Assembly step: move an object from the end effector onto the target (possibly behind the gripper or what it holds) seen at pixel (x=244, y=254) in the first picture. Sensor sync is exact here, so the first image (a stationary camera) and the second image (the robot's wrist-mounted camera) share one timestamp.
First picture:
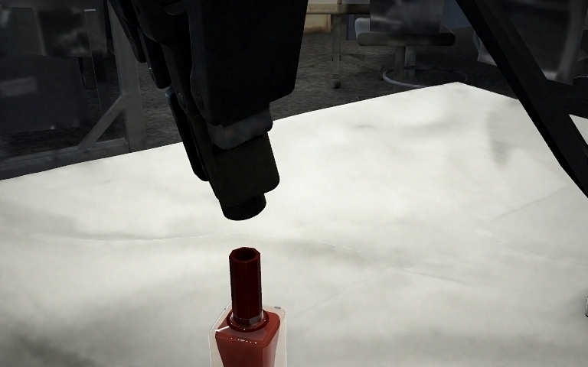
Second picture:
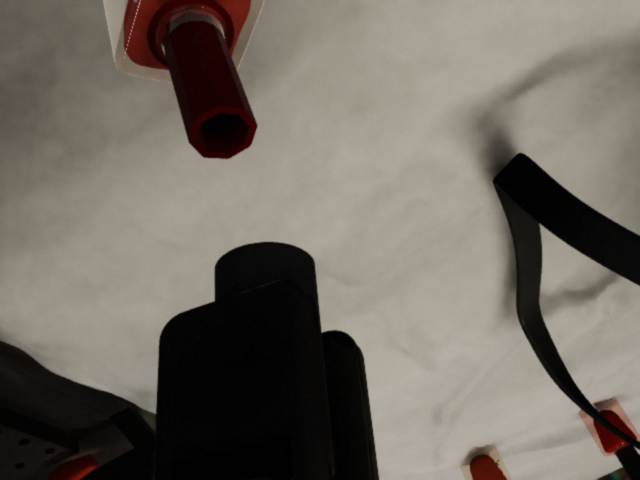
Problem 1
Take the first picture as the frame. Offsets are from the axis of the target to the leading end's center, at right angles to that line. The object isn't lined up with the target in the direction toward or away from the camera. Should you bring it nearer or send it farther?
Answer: Farther
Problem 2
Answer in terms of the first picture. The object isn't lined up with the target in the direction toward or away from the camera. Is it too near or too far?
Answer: Too near
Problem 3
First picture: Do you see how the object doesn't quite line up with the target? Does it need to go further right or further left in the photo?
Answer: It needs to go further left.
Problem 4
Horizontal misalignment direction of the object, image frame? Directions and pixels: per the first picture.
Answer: right
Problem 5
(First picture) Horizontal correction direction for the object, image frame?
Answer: left
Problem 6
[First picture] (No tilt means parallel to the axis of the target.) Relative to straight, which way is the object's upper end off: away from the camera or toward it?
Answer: Its upper end is off toward the camera.
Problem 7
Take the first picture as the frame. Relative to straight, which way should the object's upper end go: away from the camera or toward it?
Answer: Its upper end should go away from the camera.
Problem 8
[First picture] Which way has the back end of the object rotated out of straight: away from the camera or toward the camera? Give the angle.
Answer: Toward the camera, 7.4°
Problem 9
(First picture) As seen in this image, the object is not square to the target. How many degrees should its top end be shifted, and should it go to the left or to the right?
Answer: 12.0 degrees, to the right
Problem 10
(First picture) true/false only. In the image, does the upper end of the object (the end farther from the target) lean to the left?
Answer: true
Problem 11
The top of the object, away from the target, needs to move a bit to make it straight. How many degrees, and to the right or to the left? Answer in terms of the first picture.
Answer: 12.0° to the right
